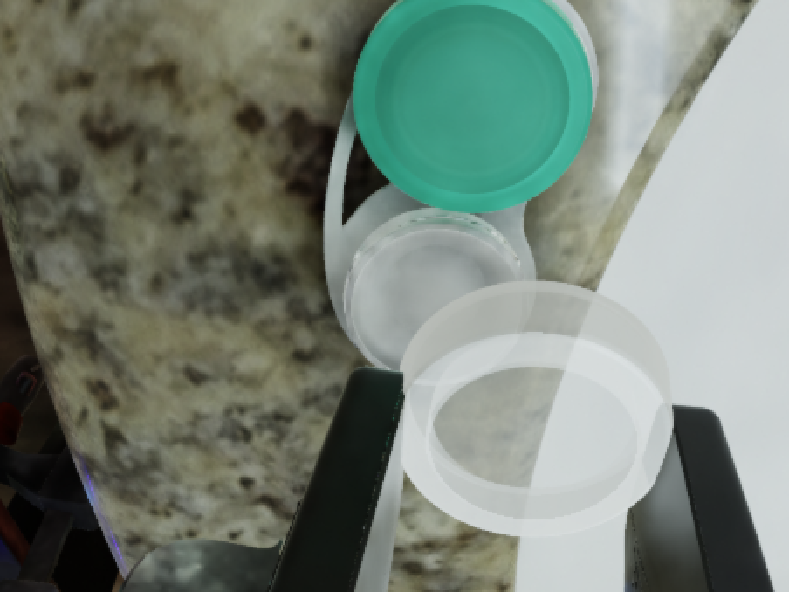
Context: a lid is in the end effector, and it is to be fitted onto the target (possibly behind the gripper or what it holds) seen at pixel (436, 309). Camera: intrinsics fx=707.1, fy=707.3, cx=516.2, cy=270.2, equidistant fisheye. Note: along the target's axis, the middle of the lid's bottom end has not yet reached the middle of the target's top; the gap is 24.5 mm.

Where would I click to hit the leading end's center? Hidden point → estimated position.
[533, 398]
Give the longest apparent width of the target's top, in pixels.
185
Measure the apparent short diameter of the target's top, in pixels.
164
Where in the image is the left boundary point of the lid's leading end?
[401, 409]
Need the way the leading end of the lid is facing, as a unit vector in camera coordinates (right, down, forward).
[0.03, -0.47, 0.88]
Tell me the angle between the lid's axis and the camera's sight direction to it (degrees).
38
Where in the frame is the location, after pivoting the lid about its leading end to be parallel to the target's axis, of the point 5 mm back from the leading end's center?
[541, 424]
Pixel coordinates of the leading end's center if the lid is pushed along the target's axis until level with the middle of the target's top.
[505, 303]
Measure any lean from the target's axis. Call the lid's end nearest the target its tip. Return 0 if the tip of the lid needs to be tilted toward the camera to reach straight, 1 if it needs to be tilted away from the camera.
1
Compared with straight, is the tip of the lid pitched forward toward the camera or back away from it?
The tip is pitched forward toward the camera.
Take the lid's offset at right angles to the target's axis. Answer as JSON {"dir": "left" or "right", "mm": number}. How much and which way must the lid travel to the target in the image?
{"dir": "left", "mm": 10}
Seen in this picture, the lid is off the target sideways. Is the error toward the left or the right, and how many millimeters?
Toward the right, 10 mm
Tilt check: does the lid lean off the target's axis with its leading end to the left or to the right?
right
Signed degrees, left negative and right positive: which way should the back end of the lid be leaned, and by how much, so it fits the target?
+10°
